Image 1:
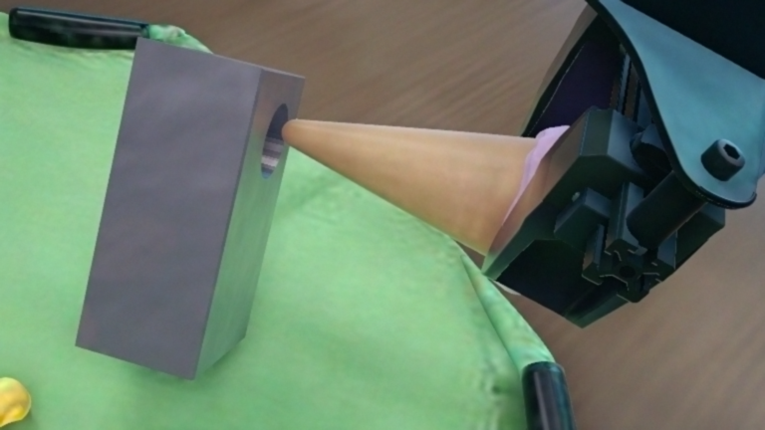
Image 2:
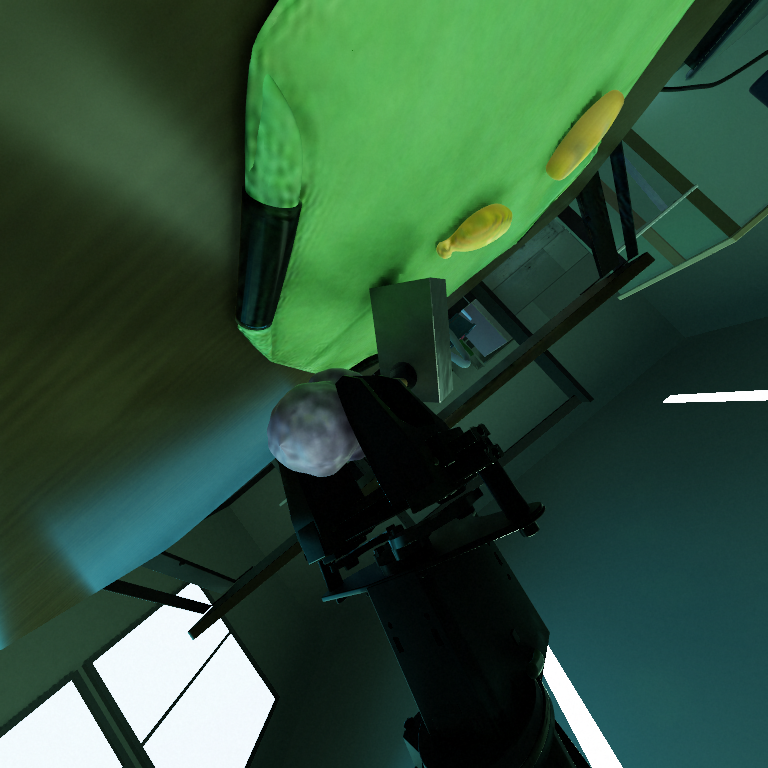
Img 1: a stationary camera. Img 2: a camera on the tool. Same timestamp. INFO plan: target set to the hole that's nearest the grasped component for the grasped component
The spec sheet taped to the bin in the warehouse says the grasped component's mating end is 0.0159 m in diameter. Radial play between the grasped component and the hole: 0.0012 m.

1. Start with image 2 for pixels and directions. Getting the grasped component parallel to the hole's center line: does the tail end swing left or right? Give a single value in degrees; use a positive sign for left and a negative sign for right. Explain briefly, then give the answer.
Leading end at [404, 382]
50 mm back along its center line: [355, 406]
If it were straight, that would be at [359, 411]
The difference has a component of 3.7 px left
At about 1.9 px/mm, that's 3.7 / 1.9 = 1.9 mm
Its tail end leans asin(1.9 / 50) = 2° that way, so its leading end points right
So: -2

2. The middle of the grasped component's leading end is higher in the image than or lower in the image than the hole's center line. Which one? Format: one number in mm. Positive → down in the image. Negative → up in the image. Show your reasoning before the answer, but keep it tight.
Leading end at [404, 382], hole at [402, 376]
Gap along the axis ≈ 1.4 mm
Pushed straight in, it lands at [405, 381]
Its miss has a component of 4.9 px down in the image
Scale that way ≈ 1.59 px/mm
Offset = 4.9 / 1.59 = 3.1 mm
So: 3.1

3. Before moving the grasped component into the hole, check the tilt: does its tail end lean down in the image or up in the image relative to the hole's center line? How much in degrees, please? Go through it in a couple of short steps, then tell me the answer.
Leading end at [404, 382]
50 mm back along its center line: [355, 406]
If it were straight, that would be at [359, 411]
The difference has a component of 4.3 px up in the image
At about 2.04 px/mm, that's 4.3 / 2.04 = 2.1 mm
Its tail end leans asin(2.1 / 50) = 2° that way, so its leading end points down in the image
So: up, 2°
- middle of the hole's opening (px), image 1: [275, 141]
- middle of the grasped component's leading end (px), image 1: [282, 129]
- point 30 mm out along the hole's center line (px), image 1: [398, 173]
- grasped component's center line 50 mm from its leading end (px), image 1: [489, 193]
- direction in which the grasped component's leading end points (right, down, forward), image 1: [-0.95, -0.30, 0.07]
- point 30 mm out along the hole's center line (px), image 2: [378, 391]
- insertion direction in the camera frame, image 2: [0.47, -0.27, 0.84]
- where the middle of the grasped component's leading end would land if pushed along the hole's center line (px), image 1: [276, 127]
